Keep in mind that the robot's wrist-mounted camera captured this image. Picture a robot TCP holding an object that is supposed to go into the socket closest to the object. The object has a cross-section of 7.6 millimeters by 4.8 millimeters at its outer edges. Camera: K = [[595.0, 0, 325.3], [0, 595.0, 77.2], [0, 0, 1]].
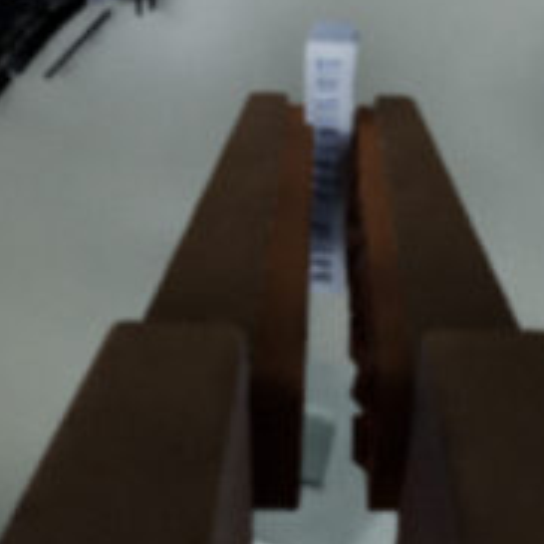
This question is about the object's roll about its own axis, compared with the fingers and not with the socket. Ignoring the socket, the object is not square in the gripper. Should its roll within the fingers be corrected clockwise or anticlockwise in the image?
Anticlockwise
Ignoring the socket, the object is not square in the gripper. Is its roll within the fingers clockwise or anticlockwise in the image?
Clockwise
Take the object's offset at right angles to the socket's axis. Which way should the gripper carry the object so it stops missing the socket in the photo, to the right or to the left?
It should carry it to the left.
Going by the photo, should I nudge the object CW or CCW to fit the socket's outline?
Nudge it 7.5° CW.
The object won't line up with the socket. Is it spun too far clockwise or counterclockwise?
It's spun 7.5° too far counterclockwise.
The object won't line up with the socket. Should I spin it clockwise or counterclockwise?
Spin it 7.5° clockwise.
